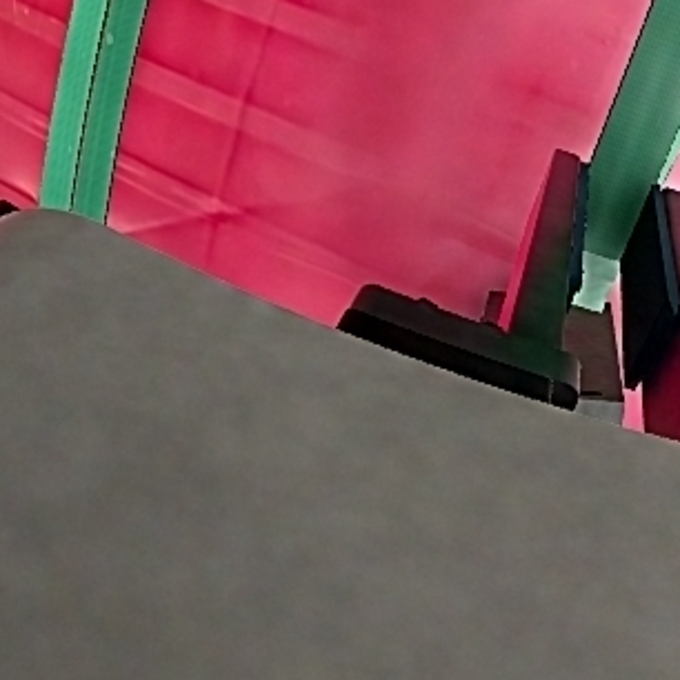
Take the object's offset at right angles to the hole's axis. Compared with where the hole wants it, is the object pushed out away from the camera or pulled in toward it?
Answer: Pulled in
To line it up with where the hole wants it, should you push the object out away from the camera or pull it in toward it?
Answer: Push out
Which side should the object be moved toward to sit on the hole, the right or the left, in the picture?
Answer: right
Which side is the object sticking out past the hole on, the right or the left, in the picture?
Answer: left
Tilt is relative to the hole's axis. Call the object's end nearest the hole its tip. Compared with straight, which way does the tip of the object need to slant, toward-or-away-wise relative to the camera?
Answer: Toward the camera
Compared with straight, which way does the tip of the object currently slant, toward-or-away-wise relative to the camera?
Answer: Away from the camera
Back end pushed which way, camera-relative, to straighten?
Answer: Away from the camera.
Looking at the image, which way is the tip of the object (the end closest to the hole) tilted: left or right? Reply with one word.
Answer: left
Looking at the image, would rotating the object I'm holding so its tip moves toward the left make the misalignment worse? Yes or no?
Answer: Yes
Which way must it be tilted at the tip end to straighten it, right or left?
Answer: right
